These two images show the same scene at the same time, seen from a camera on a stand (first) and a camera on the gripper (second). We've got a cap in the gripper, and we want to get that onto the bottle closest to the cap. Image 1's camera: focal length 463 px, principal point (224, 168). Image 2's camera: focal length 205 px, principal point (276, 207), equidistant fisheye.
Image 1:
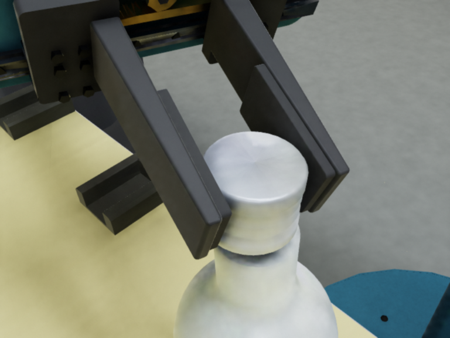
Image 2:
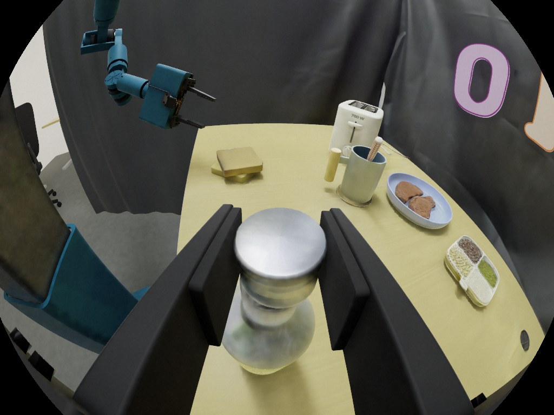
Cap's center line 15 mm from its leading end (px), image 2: (280, 251)
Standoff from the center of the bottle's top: 6.6 mm
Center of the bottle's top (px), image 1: (256, 231)
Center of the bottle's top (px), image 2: (272, 280)
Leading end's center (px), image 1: (249, 218)
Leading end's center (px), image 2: (279, 274)
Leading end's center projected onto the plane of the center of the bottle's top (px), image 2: (277, 282)
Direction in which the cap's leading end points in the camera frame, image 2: [-0.02, 0.76, 0.64]
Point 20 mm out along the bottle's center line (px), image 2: (276, 252)
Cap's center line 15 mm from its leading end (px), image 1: (252, 182)
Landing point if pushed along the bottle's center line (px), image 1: (249, 232)
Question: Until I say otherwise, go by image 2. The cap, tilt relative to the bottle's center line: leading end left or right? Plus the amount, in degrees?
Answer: 4° right
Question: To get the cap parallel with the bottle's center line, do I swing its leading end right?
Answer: No
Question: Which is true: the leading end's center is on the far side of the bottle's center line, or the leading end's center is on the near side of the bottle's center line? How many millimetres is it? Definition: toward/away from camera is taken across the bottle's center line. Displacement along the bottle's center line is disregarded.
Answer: 0.5 mm to the near side
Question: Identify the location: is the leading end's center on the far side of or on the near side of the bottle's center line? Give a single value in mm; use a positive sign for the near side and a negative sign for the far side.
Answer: 0.5
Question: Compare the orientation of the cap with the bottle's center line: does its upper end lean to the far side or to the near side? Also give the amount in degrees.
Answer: 1° to the far side
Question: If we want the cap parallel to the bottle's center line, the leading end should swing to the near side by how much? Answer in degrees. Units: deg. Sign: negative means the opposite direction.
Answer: -1
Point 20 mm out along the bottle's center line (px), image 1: (256, 185)
